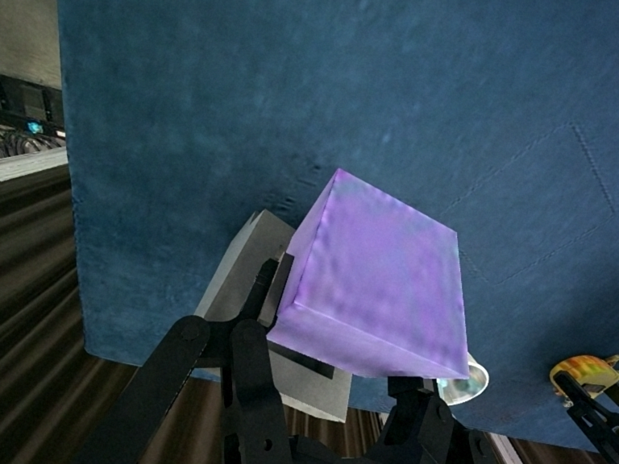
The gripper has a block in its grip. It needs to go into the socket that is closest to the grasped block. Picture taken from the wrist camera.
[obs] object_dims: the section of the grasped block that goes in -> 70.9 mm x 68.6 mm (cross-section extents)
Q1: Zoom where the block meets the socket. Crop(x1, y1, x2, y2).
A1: crop(180, 90, 480, 390)
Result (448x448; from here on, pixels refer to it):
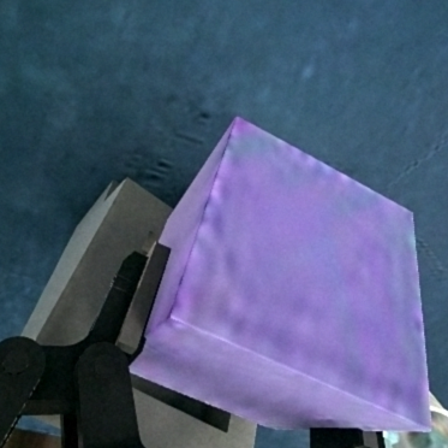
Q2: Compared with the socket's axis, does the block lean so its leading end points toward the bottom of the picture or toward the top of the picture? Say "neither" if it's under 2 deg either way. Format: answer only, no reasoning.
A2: down
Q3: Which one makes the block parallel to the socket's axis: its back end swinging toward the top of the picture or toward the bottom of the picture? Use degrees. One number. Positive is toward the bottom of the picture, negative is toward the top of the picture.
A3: 5.2
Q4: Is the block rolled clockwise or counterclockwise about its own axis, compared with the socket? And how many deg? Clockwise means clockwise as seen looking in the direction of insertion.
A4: 1.4 deg counterclockwise
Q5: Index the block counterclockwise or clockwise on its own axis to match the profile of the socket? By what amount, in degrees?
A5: 1.4 deg clockwise
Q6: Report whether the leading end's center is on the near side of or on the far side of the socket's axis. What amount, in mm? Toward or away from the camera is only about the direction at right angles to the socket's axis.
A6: 0.7 mm to the near side
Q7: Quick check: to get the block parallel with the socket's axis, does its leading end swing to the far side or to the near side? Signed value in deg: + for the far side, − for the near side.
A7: -12.8
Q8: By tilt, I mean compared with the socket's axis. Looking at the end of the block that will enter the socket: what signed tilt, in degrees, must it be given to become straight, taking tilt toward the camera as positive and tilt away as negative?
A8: 12.8°
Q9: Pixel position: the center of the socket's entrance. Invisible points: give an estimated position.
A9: (186, 325)
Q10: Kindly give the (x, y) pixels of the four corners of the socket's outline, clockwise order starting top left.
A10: (149, 229), (252, 297), (227, 434), (88, 366)
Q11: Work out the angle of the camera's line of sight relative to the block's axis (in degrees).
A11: 28.2
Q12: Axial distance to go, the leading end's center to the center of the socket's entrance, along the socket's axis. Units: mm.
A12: 23.7 mm
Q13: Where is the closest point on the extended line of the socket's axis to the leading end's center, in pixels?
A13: (216, 315)
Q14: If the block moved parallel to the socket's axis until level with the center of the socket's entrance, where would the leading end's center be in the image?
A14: (184, 325)
